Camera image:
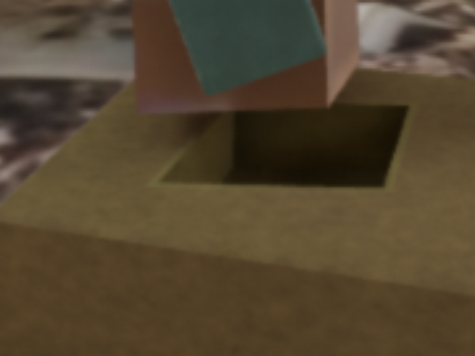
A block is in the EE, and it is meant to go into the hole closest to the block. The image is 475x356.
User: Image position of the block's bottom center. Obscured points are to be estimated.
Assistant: (257, 85)

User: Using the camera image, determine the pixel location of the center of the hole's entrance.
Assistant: (294, 140)

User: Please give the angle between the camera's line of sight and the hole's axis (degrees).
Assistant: 67°

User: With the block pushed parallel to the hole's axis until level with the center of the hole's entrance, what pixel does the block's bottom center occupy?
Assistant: (256, 107)

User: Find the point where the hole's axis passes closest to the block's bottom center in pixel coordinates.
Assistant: (295, 117)

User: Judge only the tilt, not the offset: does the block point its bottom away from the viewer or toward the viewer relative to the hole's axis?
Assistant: toward

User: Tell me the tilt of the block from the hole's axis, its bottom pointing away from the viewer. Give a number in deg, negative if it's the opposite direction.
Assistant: -6

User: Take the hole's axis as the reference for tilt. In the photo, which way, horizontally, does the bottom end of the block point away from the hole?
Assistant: Right

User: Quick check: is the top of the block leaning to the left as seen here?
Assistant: Yes.

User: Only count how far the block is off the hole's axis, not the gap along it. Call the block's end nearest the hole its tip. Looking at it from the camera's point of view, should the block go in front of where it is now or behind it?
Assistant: front

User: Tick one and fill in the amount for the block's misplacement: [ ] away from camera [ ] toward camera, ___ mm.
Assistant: Away from camera, 16.6 mm
